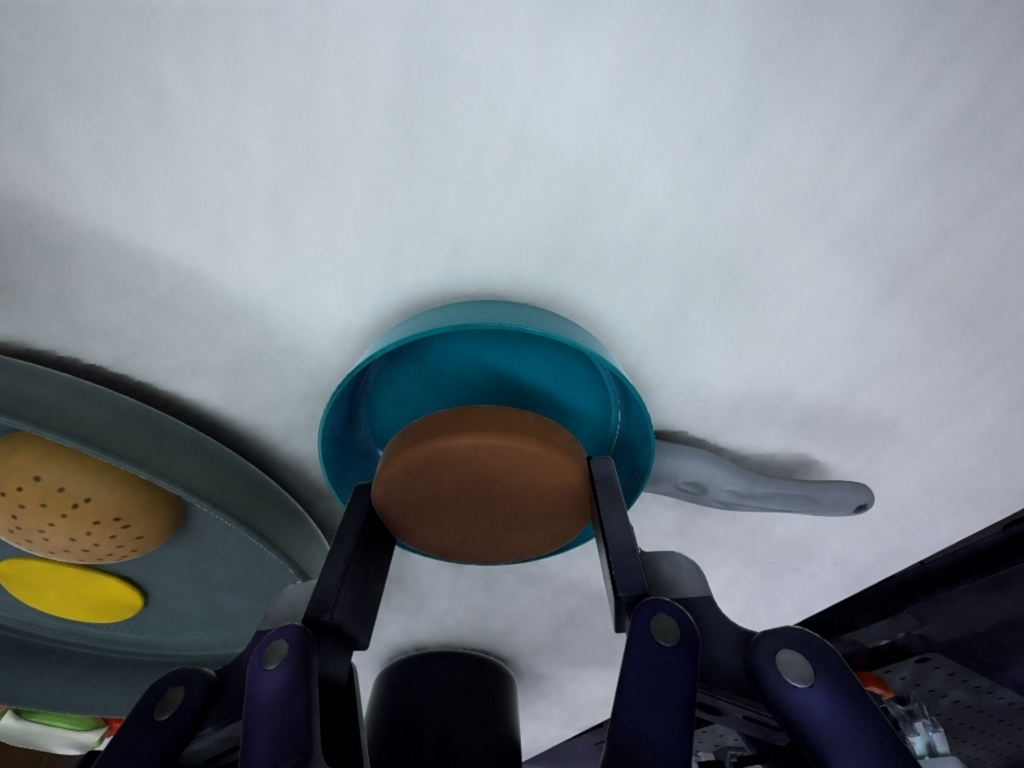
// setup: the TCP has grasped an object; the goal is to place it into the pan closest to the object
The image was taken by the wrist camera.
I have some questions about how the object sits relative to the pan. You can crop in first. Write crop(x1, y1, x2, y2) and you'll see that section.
crop(100, 20, 710, 630)
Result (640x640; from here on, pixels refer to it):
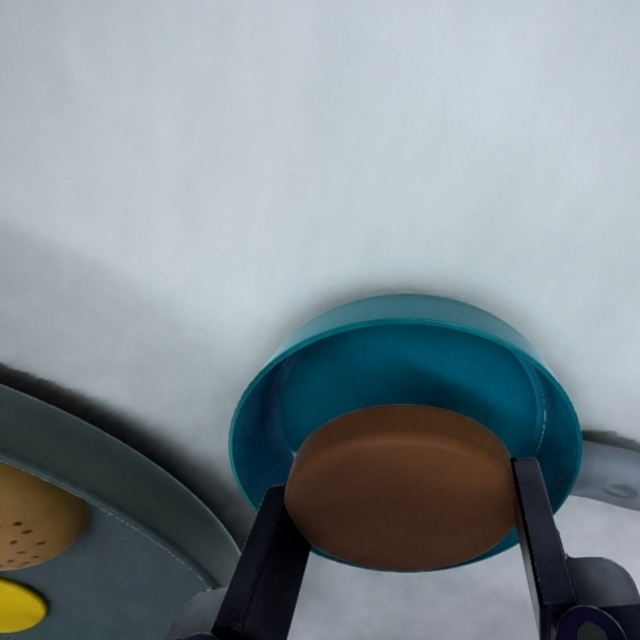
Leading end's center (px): x=405, y=479
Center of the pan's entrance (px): x=408, y=476
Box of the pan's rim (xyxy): [234, 323, 577, 570]
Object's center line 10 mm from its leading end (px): x=404, y=508
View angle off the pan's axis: 47.3 degrees
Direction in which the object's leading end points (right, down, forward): [-0.03, -0.64, 0.77]

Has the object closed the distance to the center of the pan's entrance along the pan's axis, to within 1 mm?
No
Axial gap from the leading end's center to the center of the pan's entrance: 8.5 mm
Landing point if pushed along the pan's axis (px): x=406, y=459
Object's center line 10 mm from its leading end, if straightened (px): x=404, y=506

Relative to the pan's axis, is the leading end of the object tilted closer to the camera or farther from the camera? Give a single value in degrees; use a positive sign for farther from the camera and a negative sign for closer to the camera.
-6.0

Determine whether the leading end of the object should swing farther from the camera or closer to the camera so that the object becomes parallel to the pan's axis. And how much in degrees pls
Farther, 6.0 degrees

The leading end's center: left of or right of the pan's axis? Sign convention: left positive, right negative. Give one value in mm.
1.0

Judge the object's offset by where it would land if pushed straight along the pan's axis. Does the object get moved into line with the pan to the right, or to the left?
right

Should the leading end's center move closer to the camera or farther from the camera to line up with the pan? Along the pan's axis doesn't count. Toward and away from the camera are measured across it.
Farther
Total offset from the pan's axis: 8.1 mm
